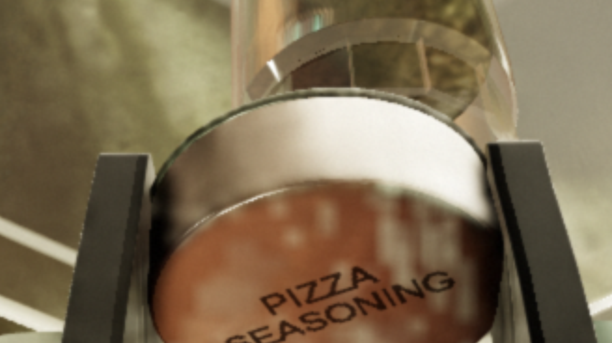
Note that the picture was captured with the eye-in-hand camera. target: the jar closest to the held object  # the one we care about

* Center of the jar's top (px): (385, 191)
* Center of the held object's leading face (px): (320, 212)
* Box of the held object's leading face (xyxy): [145, 83, 494, 316]
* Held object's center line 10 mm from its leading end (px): (326, 274)
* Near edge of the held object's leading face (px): (301, 84)
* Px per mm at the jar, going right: 7.4
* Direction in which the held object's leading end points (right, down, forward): [-0.04, -0.67, 0.74]
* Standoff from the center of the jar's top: 6.7 mm
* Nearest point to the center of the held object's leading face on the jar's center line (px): (390, 228)
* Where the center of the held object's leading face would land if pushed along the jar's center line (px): (317, 174)

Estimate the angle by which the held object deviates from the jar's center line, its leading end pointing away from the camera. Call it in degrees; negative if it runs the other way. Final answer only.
-1

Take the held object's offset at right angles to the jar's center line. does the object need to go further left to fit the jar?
no

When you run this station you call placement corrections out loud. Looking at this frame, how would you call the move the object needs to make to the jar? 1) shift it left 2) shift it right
2

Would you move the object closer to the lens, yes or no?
No

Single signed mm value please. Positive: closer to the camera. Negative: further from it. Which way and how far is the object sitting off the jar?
4.6
